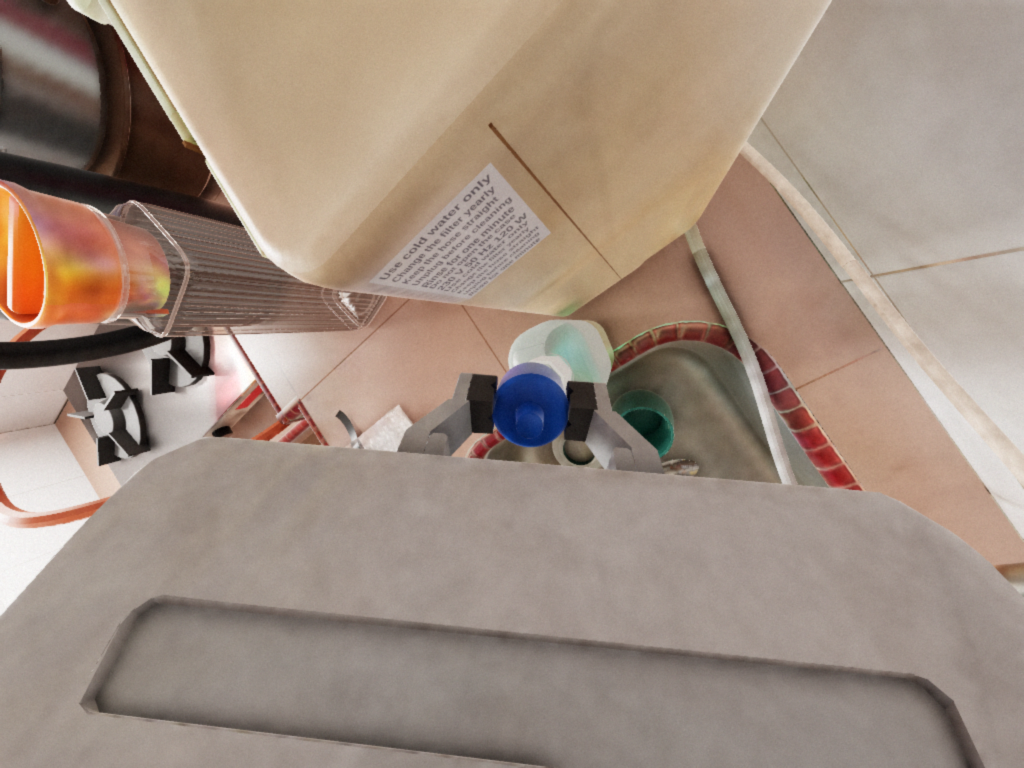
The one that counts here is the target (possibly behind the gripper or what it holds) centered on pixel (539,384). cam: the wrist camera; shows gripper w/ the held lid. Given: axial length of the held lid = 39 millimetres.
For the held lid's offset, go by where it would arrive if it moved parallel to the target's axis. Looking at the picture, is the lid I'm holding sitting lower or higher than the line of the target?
lower

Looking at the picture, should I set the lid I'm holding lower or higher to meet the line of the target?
higher

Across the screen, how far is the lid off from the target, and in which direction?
2.1 mm to the left

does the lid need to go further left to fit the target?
no

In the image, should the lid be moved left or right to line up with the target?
Right

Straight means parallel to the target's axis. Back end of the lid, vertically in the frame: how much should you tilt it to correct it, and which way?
3.9°, up

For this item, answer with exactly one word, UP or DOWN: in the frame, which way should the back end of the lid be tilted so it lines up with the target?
UP

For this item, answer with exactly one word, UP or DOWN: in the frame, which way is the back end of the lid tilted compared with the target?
DOWN

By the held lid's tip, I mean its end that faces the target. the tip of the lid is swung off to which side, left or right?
left

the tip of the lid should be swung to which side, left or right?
right
